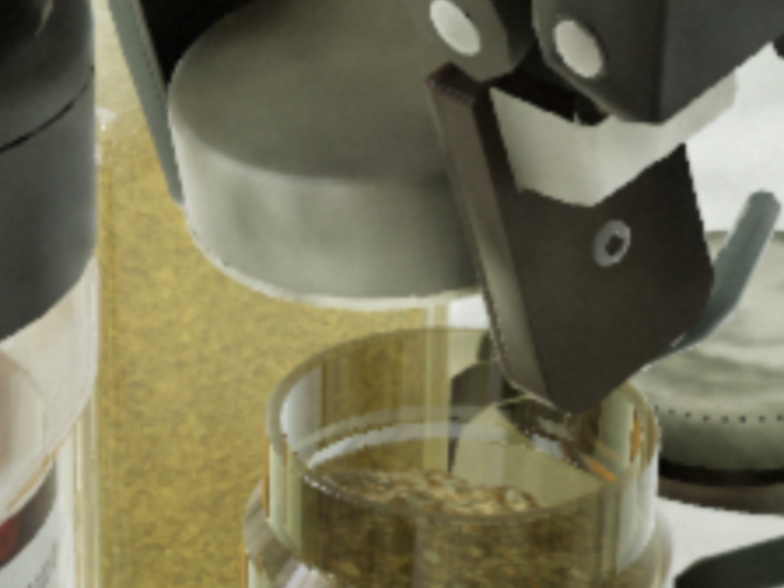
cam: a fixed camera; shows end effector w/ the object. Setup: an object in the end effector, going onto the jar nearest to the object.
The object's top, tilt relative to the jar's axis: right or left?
left

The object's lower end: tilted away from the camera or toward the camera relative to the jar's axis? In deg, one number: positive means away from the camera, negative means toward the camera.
7
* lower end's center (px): [415, 179]
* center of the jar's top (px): [460, 417]
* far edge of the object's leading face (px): [416, 65]
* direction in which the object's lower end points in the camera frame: [0.16, 0.89, 0.43]

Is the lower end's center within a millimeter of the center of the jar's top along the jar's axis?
no
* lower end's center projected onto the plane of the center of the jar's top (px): [409, 409]
